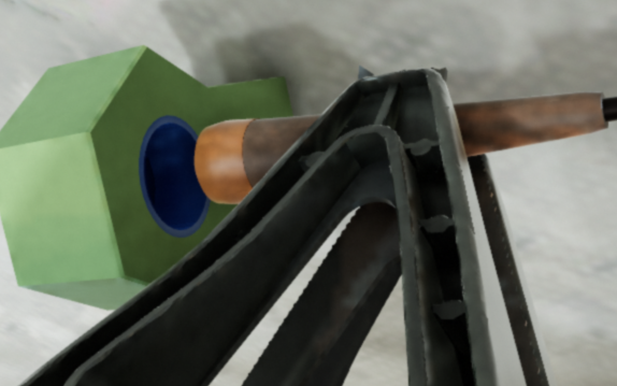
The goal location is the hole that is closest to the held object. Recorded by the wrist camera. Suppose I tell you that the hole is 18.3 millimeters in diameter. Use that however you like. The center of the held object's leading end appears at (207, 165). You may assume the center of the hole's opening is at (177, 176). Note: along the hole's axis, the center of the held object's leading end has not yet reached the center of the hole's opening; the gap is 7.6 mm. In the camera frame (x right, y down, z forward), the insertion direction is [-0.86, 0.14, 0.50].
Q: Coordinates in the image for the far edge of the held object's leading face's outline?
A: (226, 162)
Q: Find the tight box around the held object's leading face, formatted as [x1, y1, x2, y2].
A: [186, 129, 227, 201]
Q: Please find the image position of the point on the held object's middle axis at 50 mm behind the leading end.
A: (512, 123)
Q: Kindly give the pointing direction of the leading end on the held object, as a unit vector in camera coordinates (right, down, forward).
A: [-0.86, 0.12, 0.50]
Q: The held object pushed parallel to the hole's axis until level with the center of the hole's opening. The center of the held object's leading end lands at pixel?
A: (170, 171)
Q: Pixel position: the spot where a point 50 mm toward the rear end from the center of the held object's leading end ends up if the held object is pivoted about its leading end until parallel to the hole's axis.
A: (511, 118)
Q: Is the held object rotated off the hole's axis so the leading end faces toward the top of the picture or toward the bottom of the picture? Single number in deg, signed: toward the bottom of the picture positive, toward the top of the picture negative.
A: -1
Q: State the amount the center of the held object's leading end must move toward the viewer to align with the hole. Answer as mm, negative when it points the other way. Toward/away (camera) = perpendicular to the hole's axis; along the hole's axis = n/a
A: -1.7
